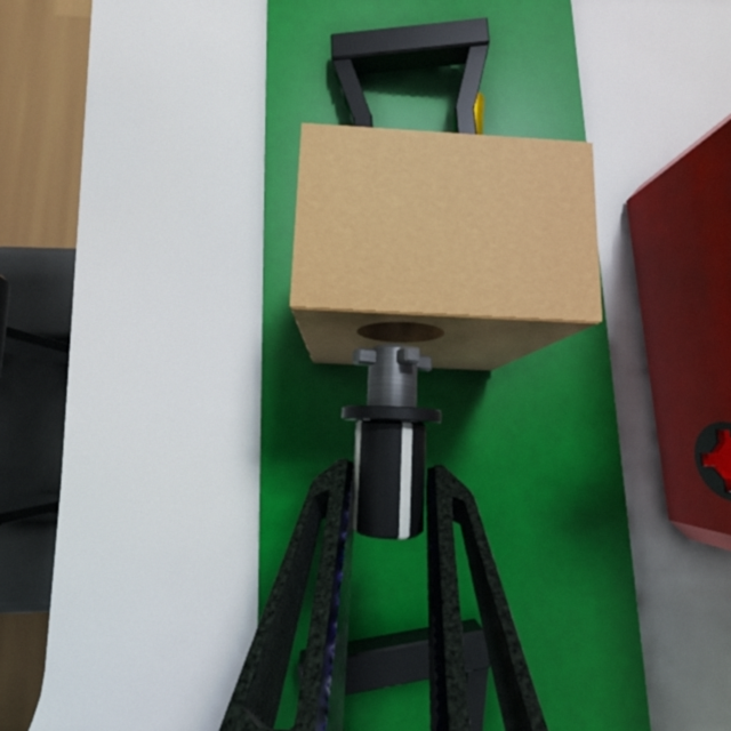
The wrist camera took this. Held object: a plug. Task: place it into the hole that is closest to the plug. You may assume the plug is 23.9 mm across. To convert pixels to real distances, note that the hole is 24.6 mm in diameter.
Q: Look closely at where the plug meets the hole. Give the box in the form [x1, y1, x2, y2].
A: [200, 210, 590, 600]
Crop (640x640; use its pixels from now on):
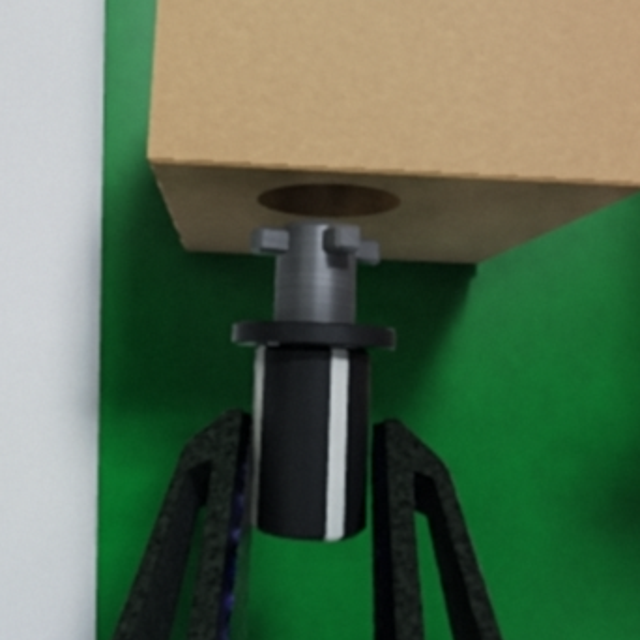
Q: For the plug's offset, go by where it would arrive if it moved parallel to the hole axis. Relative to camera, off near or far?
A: Near
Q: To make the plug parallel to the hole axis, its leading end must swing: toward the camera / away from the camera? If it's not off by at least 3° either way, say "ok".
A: ok
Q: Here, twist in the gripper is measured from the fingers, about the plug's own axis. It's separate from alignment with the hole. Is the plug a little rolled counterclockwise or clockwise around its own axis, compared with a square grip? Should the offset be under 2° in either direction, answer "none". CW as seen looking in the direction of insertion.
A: Counterclockwise
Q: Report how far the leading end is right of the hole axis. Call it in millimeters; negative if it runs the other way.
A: -1.7
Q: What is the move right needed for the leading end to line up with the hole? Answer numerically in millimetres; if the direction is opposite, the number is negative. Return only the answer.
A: +1.7
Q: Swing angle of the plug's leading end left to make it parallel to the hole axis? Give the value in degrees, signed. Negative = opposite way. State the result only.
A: 0
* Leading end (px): x=317, y=226
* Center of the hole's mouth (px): x=328, y=202
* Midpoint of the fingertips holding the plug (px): x=309, y=433
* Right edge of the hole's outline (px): x=400, y=203
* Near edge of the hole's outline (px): x=329, y=183
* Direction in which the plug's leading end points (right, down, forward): [0.04, -0.99, 0.15]
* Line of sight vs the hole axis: 76°
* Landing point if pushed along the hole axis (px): x=318, y=181
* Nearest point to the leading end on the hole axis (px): x=327, y=242
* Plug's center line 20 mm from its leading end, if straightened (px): x=313, y=359
